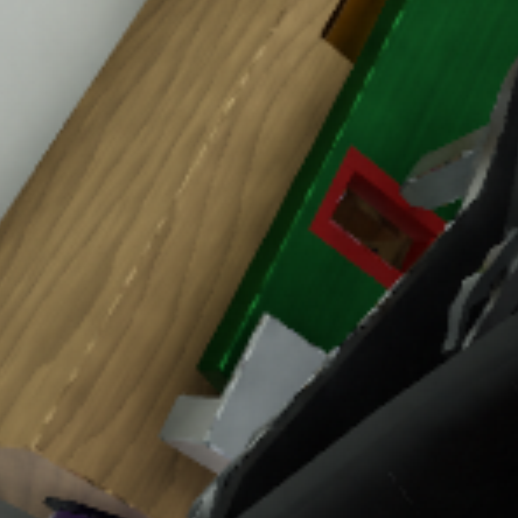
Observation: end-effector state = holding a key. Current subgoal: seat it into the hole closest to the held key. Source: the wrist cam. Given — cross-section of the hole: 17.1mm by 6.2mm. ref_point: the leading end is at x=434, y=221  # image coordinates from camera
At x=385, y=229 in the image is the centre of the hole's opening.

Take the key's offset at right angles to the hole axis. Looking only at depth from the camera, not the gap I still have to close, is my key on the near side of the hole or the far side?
It's on the near side.
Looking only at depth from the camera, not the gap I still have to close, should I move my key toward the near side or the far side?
Toward the far side.
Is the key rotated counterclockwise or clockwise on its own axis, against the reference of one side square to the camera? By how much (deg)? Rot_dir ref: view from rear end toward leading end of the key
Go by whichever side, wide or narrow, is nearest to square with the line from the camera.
counterclockwise, 28°
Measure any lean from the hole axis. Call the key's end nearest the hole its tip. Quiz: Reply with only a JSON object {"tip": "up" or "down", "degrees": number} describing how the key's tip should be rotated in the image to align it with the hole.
{"tip": "up", "degrees": 15}
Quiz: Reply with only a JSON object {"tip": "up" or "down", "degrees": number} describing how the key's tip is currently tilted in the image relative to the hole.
{"tip": "down", "degrees": 15}
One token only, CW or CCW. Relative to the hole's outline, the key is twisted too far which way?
CW
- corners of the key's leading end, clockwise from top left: x=405, y=173, x=475, y=250, x=463, y=270, x=392, y=192
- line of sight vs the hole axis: 41°
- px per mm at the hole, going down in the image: 7.9
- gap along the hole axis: 13 mm
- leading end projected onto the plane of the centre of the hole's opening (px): x=369, y=222
